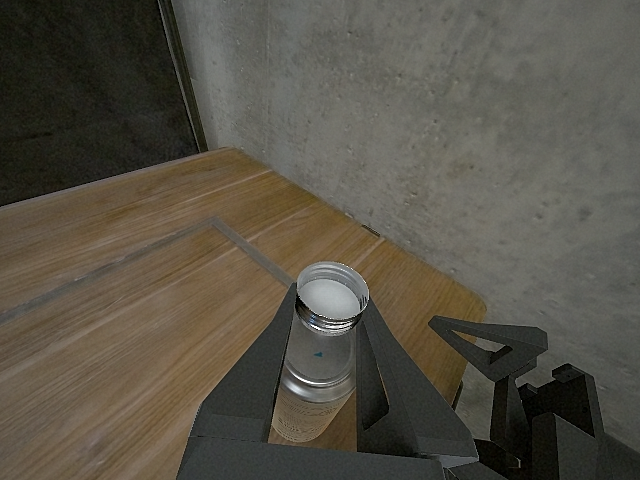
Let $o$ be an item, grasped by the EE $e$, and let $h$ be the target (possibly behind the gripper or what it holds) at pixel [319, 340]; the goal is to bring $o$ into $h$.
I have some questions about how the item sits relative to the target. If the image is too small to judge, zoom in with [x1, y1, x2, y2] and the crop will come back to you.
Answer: [260, 240, 430, 410]
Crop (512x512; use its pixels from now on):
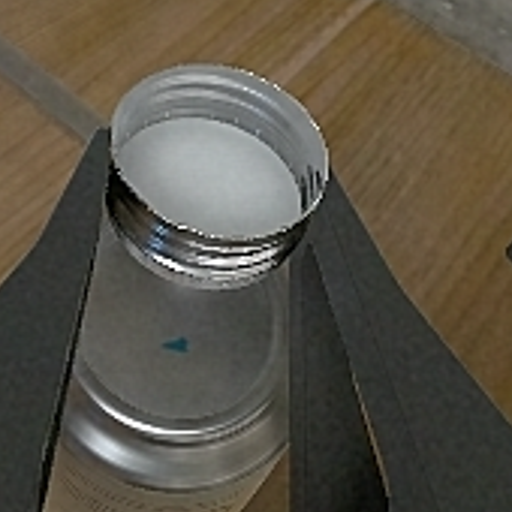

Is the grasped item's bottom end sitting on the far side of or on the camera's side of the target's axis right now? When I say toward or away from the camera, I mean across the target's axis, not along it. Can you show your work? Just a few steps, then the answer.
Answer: Bottom at (203, 200), target at (178, 302)
Gap along the axis ≈ 31.4 mm
Pushed straight in, it lands at (179, 279)
Its miss has a component of 22.6 px away from the camera
Scale that way ≈ 4.45 px/mm
Offset = 22.6 / 4.45 = 5.1 mm
Answer: far side

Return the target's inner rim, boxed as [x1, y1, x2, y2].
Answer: [72, 209, 282, 417]

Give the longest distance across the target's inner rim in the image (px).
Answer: 216 px

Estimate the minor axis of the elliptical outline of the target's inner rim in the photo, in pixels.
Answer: 202 px

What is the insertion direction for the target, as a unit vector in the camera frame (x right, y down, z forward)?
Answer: [-0.14, 0.72, 0.68]

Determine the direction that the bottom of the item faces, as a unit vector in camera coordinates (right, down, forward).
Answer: [-0.16, 0.77, 0.62]

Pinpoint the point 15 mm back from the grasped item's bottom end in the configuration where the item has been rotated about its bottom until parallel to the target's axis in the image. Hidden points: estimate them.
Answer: (216, 154)
